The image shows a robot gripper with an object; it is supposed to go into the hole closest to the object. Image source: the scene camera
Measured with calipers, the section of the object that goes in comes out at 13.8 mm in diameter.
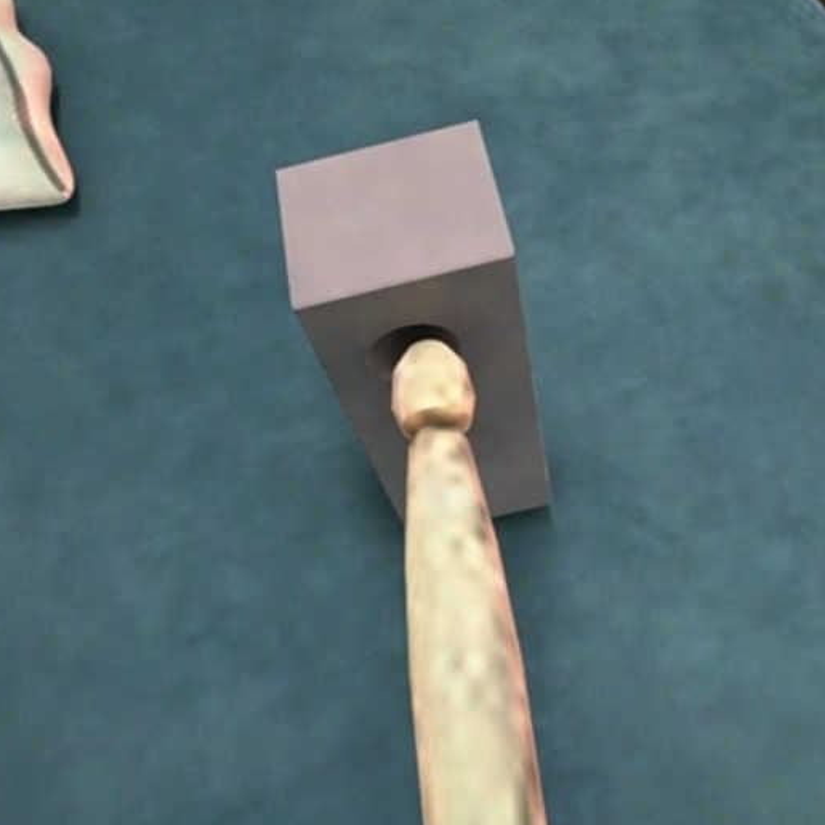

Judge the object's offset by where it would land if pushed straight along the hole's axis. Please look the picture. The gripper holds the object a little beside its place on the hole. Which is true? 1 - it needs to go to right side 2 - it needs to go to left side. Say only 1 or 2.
2

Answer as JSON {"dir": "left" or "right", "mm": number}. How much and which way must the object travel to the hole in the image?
{"dir": "left", "mm": 2.5}

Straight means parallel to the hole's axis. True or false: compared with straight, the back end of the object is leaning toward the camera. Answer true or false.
false

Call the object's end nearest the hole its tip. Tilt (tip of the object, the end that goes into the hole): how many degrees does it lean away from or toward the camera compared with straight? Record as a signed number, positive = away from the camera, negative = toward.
-3°

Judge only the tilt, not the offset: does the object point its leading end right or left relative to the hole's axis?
Right

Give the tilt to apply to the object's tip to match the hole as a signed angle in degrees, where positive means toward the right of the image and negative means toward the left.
-4°

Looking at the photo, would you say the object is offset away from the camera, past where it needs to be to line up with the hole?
No

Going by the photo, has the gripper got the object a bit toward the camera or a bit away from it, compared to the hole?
A bit toward the camera, 5.2 mm.

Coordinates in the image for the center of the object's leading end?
(426, 343)

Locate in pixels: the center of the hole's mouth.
(413, 354)

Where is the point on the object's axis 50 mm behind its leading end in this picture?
(460, 626)

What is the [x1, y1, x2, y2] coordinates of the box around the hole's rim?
[366, 323, 461, 383]

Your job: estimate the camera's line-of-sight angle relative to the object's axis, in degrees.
56°

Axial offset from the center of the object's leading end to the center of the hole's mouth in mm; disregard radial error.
2.1 mm

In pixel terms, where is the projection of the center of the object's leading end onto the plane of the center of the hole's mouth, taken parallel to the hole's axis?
(424, 334)

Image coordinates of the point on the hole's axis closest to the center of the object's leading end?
(415, 364)

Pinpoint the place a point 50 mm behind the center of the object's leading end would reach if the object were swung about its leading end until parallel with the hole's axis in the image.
(482, 617)

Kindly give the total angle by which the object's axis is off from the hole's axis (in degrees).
5°
